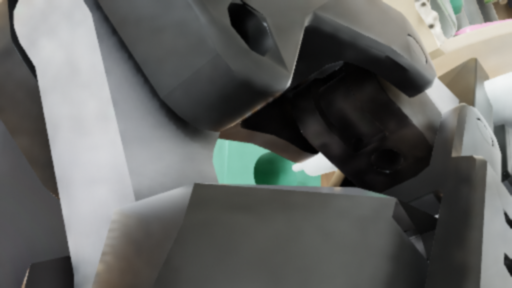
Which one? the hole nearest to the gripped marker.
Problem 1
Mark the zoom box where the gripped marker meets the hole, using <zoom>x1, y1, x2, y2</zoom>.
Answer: <zoom>240, 130, 360, 250</zoom>
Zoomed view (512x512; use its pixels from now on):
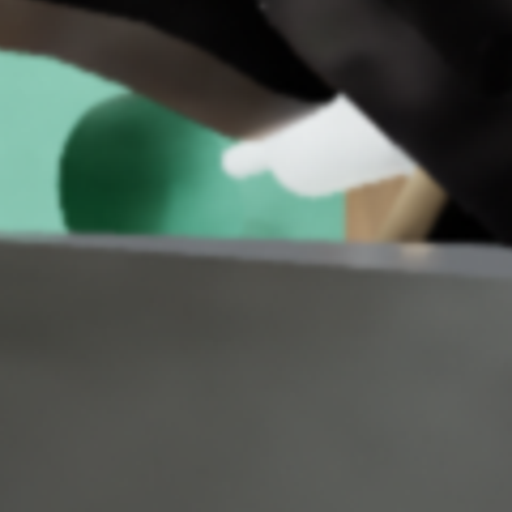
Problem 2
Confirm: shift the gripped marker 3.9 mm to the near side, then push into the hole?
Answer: Not yet. Swing the gripped marker's back end 4 degrees toward the top of the picture and 3 degrees to the far side, pivoting on its leading end. Then make that move, and slide it straight in.
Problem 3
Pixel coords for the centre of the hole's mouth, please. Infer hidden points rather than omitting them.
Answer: (152, 198)
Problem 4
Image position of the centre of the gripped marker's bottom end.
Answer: (229, 164)
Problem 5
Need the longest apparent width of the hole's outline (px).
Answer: 221
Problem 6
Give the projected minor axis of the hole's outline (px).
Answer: 176
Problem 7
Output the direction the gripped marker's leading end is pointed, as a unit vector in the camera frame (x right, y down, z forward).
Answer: [-0.51, 0.21, 0.83]
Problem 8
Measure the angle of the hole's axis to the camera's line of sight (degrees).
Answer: 37
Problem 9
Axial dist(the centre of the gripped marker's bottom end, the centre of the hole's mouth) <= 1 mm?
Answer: No
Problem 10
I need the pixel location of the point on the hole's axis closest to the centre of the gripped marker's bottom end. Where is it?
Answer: (191, 181)
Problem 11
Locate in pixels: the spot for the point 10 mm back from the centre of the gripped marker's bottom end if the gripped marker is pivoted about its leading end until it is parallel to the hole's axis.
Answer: (307, 130)
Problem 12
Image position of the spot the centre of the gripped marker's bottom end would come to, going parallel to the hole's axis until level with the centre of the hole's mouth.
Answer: (189, 182)
